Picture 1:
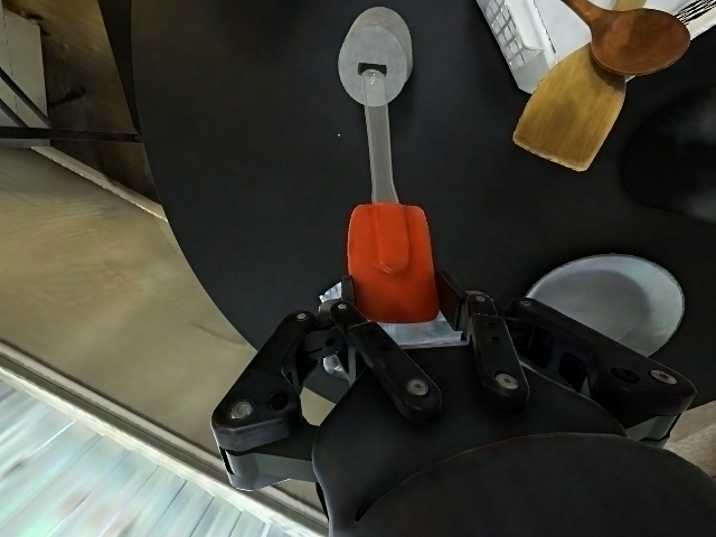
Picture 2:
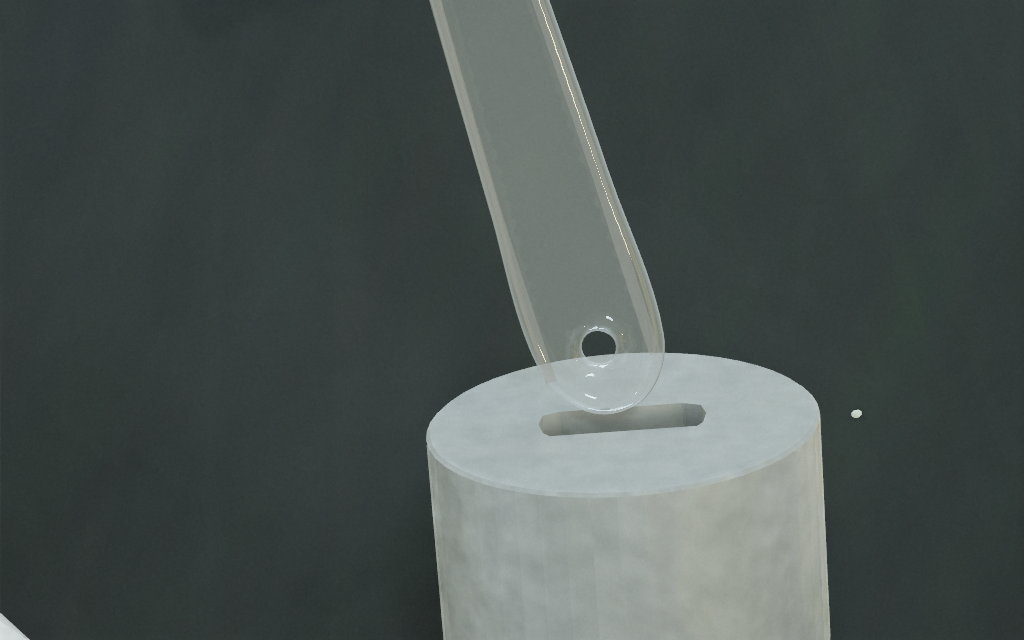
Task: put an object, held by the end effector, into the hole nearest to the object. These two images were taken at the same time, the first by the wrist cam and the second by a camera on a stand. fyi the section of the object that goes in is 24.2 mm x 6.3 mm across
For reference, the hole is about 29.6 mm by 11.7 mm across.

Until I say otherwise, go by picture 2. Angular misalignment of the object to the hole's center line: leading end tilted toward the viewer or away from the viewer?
Toward
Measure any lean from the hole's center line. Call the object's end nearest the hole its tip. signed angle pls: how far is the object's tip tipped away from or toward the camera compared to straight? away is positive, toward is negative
-5°
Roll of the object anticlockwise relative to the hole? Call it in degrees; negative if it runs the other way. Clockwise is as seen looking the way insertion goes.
-5
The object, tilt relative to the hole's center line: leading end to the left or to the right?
Right
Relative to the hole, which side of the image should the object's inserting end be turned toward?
Left
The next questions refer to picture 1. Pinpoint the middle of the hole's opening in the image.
(372, 70)
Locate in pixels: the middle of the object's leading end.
(372, 71)
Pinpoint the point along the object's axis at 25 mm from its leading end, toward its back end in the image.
(373, 86)
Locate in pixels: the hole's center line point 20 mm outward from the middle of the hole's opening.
(368, 80)
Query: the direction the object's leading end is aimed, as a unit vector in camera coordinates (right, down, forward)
[-0.05, -0.91, 0.41]
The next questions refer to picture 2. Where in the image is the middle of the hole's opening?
(622, 419)
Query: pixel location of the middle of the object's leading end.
(621, 411)
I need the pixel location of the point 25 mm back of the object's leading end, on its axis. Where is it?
(578, 279)
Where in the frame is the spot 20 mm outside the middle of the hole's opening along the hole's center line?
(615, 312)
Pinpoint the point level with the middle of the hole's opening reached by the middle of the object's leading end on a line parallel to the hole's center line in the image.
(621, 419)
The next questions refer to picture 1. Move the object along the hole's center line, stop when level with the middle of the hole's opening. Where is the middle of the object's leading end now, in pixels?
(372, 70)
